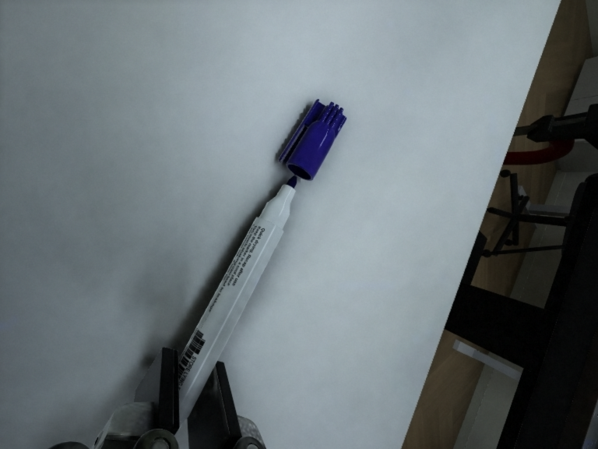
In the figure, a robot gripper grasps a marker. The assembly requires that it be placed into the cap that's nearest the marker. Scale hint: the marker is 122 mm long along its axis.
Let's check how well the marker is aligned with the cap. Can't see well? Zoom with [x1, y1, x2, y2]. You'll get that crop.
[250, 140, 350, 240]
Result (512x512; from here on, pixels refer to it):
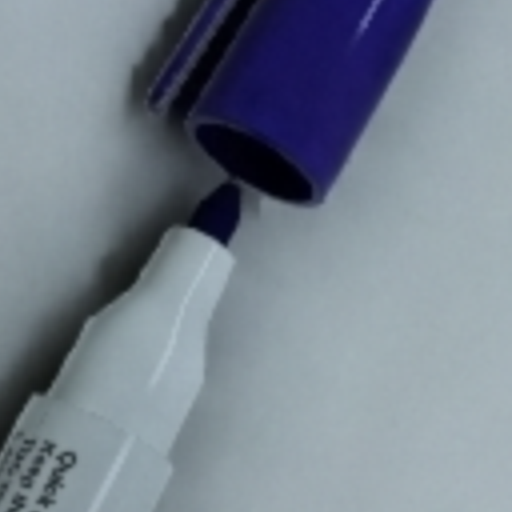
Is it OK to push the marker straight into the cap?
Not yet. Tilt the marker's back end 2° left and 5° to the far side, pivoting on its leading end. Shift the marker 2 mm to the near side. Then slide it straight in.
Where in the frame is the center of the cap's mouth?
x=254, y=163
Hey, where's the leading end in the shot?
x=235, y=183
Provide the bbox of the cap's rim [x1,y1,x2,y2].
[195, 123, 312, 201]
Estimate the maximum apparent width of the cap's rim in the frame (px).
135 px
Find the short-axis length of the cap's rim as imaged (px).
43 px
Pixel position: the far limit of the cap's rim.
x=243, y=181
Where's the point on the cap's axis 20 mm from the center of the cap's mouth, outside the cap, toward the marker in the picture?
x=152, y=338
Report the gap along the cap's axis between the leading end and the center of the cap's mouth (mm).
2 mm
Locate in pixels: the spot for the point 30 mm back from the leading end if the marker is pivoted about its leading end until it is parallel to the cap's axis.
x=83, y=444
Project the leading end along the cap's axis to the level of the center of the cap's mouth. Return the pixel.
x=245, y=166
